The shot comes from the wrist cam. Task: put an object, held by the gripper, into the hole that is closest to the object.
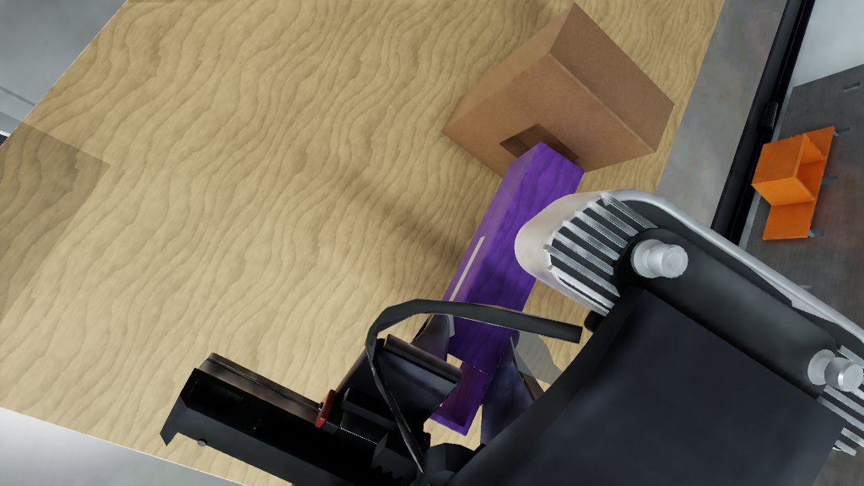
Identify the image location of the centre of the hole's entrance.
(537,150)
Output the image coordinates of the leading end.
(546,165)
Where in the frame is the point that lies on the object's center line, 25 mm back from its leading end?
(527,204)
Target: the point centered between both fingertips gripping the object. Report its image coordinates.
(468,323)
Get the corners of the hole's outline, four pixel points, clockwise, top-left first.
(498,143), (538,122), (580,157), (535,173)
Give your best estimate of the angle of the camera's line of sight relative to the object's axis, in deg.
60
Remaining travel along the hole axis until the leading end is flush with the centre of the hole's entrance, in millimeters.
5.3 mm
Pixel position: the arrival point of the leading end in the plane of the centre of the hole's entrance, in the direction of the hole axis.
(549,158)
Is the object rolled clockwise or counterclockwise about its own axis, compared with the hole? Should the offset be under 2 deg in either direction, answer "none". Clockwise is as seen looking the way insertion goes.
Counterclockwise
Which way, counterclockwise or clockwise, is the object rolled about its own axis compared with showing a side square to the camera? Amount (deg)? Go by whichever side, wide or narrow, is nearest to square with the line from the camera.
20 deg clockwise
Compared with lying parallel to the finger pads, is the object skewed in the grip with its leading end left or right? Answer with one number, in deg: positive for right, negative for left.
0
